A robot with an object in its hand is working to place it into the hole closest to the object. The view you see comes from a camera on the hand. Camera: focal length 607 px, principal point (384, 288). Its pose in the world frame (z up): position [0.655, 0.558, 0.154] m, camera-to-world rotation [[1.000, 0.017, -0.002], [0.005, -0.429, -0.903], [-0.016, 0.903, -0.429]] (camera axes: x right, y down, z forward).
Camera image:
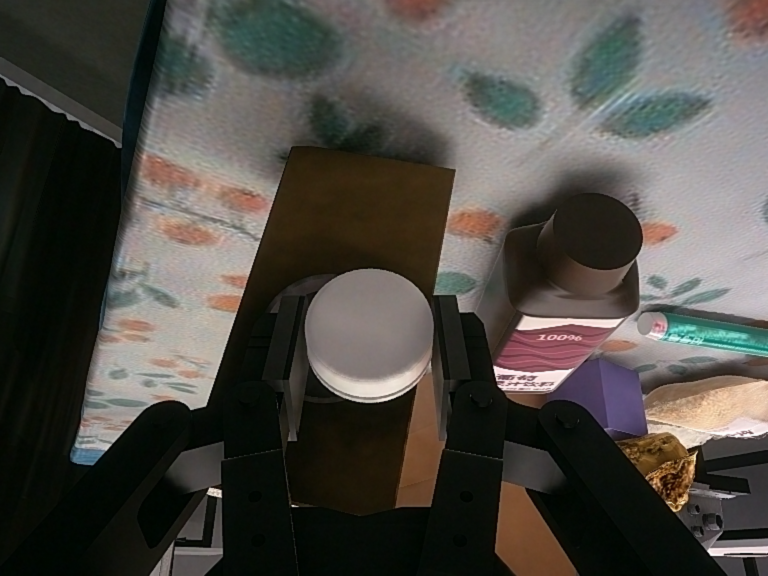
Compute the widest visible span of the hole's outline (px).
128 px
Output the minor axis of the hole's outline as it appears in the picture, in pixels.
118 px
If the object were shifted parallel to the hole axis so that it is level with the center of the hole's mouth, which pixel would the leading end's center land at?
(370, 350)
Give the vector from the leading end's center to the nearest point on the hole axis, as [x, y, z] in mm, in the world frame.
[-13.8, 0.0, -4.9]
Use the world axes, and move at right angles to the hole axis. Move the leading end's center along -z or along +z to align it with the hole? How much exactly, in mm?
-z, 4.9 mm
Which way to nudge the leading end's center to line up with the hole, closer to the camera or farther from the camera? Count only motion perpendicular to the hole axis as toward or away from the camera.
farther
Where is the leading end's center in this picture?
(370, 343)
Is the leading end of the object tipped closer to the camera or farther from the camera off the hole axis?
closer
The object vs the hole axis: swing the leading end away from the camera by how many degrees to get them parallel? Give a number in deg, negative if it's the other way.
5
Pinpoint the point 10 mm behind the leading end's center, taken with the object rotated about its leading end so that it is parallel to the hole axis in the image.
(369, 330)
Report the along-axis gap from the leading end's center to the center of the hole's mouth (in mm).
7.0 mm
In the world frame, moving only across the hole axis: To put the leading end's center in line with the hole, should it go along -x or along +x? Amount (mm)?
-x, 13.8 mm
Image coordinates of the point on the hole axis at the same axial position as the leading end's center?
(324, 327)
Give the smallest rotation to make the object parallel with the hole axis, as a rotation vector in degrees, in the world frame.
[5, 0, -1]
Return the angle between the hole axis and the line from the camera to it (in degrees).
22°
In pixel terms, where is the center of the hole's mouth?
(326, 335)
